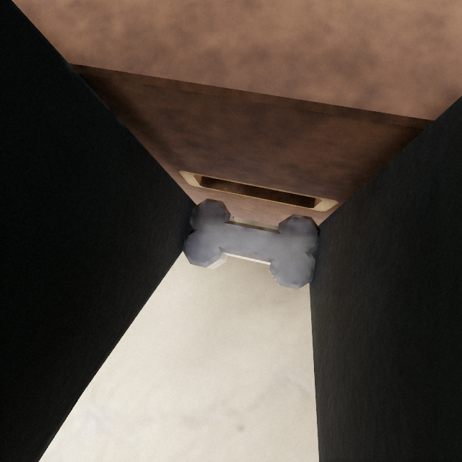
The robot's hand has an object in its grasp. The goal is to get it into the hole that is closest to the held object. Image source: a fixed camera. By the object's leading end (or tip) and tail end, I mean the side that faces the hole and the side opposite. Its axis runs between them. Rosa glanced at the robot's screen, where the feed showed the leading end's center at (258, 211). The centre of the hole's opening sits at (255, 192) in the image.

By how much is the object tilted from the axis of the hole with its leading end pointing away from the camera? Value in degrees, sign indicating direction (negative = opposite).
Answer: 4
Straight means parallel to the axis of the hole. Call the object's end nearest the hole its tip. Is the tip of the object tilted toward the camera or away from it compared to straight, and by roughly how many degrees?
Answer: Away from the camera, 4°
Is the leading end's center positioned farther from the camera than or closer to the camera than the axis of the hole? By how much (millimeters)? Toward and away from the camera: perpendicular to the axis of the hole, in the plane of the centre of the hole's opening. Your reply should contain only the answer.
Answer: closer, 1 mm
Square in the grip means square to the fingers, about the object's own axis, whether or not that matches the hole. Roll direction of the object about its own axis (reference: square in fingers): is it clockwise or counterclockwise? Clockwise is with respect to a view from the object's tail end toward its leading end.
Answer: counterclockwise
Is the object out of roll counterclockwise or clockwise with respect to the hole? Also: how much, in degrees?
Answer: counterclockwise, 6°
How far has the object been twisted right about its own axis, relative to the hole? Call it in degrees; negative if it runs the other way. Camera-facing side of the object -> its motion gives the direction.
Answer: -6
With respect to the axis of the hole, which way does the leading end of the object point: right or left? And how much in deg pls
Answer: 0°
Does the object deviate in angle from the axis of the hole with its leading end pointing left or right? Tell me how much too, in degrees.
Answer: 0°
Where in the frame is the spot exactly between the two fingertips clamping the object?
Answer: (246, 268)
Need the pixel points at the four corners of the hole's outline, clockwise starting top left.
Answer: (192, 174), (323, 199), (312, 208), (200, 186)
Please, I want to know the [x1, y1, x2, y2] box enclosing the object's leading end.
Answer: [200, 196, 318, 226]
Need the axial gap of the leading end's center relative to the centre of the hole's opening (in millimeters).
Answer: 5 mm
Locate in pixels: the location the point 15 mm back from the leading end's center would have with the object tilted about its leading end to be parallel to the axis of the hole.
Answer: (245, 268)
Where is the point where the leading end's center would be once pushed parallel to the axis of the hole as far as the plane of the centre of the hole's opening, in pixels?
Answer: (262, 192)
